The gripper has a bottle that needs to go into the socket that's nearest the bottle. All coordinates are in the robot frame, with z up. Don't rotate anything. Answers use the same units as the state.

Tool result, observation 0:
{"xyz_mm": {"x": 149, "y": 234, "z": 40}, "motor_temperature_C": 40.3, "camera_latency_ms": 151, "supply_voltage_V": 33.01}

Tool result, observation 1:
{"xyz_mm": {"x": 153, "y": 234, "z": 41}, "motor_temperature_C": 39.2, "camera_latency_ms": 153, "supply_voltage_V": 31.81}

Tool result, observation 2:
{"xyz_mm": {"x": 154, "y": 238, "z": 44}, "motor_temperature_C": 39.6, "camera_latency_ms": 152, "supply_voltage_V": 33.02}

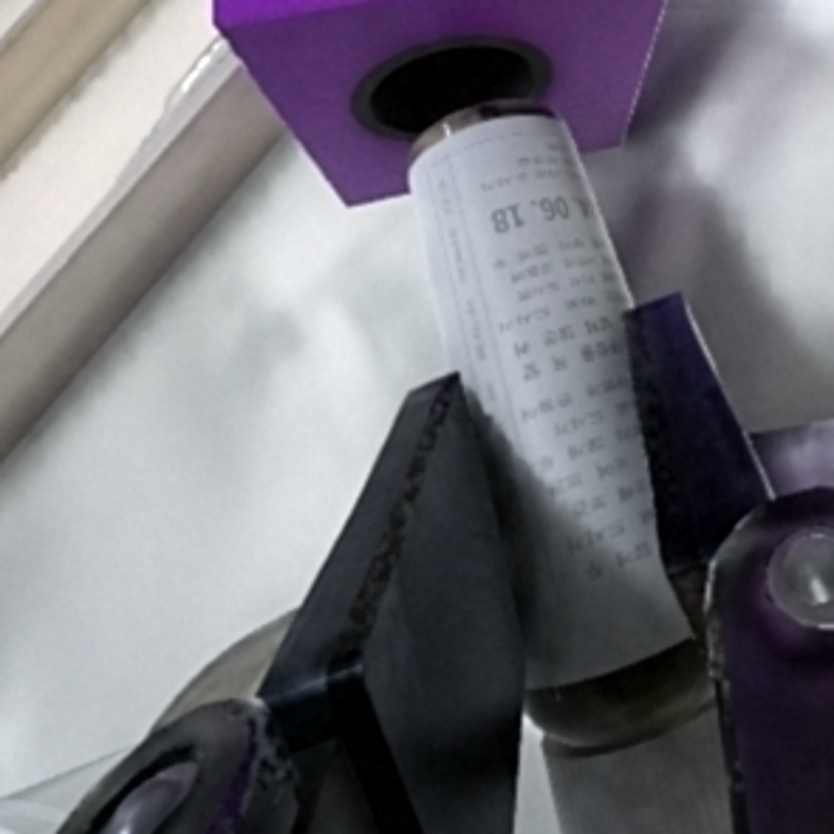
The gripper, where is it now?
{"x": 154, "y": 238, "z": 44}
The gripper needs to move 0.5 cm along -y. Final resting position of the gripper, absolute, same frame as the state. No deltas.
{"x": 154, "y": 233, "z": 44}
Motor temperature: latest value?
39.6 C
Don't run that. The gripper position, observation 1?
{"x": 153, "y": 234, "z": 41}
